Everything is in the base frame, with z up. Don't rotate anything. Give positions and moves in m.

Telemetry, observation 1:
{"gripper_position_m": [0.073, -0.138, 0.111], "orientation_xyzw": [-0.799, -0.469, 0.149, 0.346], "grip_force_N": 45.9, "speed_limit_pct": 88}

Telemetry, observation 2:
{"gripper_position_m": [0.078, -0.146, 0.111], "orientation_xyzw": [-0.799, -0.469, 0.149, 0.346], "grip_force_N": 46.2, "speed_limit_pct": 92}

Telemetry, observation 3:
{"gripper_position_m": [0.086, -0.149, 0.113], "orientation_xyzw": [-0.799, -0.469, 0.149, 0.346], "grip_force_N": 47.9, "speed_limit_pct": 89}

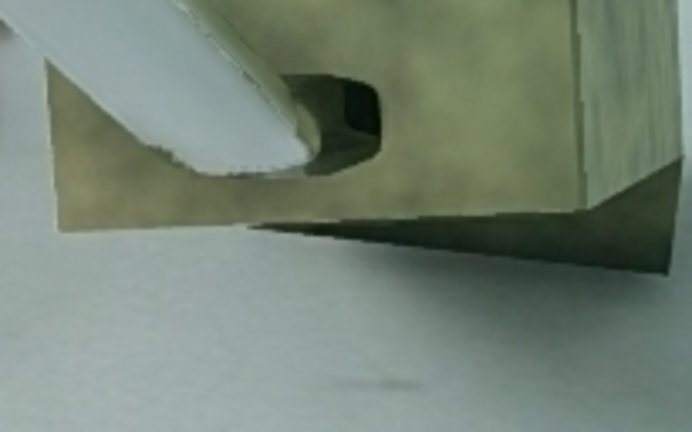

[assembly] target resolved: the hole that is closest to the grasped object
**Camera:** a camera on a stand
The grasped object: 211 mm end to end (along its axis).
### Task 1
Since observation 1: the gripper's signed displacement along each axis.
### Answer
[0.013, -0.011, 0.002]
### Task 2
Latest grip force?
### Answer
47.9 N
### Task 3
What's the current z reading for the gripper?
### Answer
0.113 m
